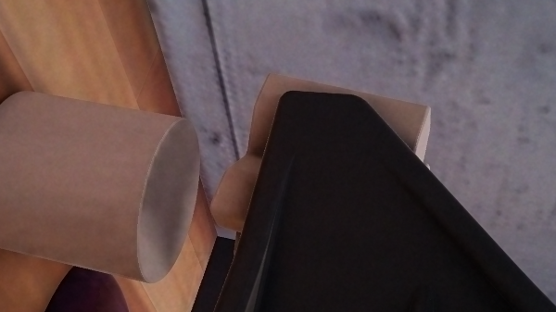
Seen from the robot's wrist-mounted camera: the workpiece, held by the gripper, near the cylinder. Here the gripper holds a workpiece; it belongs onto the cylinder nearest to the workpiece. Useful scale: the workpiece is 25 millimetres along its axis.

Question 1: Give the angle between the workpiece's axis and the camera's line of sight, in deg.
71
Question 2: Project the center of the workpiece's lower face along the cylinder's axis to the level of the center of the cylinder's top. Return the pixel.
(176, 159)
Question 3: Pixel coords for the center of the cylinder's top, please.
(172, 201)
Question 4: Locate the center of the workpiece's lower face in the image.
(254, 174)
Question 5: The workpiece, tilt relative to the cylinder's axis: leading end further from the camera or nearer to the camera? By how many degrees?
6° further
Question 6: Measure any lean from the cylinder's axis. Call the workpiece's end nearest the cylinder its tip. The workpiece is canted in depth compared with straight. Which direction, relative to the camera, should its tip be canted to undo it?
Toward the camera
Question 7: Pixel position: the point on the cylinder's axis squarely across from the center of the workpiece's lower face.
(248, 216)
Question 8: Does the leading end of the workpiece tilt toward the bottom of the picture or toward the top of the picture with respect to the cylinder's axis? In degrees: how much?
4° up
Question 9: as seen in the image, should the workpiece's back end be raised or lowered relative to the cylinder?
it should be raised.
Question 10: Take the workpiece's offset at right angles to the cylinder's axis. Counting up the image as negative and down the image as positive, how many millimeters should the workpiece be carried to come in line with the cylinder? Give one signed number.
+6.9 mm
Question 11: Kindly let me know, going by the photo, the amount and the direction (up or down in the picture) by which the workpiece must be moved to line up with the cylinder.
Down, 6.9 mm
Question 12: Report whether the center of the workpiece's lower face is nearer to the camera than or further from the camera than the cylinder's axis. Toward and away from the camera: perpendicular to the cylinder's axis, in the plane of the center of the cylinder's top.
Nearer
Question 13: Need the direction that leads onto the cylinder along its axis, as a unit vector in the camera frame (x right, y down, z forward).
[-0.95, -0.18, 0.27]
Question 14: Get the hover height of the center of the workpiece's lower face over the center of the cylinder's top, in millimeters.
13.3
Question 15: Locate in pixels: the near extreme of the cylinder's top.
(142, 197)
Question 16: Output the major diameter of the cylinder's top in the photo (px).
170
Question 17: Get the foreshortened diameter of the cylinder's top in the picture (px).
53
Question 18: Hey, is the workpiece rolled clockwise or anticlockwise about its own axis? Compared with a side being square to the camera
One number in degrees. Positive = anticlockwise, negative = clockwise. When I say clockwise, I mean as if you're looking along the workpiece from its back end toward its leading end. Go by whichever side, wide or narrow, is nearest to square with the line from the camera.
-24
